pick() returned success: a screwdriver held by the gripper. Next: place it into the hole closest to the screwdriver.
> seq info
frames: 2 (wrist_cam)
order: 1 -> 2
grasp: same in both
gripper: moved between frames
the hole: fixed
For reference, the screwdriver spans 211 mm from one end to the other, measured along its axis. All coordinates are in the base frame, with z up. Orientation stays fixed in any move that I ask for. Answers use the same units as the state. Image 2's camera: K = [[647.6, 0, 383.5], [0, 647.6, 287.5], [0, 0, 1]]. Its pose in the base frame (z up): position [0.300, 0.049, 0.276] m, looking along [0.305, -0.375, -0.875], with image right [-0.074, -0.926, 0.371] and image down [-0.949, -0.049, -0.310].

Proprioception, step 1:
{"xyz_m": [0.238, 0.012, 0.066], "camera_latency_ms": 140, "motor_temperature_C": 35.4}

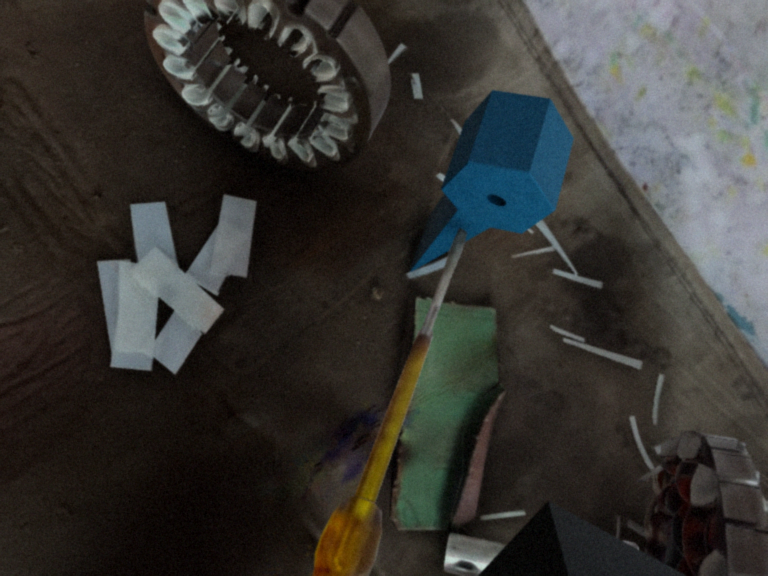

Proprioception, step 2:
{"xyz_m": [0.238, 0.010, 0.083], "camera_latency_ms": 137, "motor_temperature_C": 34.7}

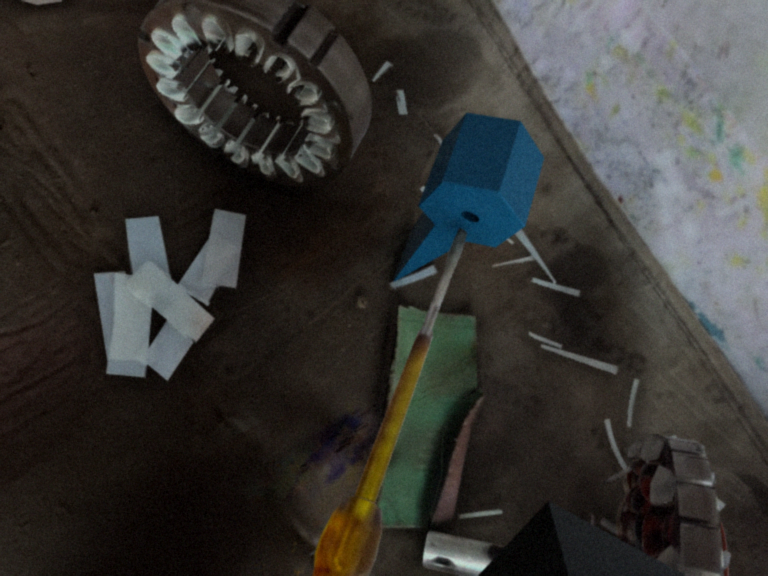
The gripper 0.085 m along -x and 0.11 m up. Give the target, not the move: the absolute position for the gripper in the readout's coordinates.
[0.153, 0.010, 0.193]
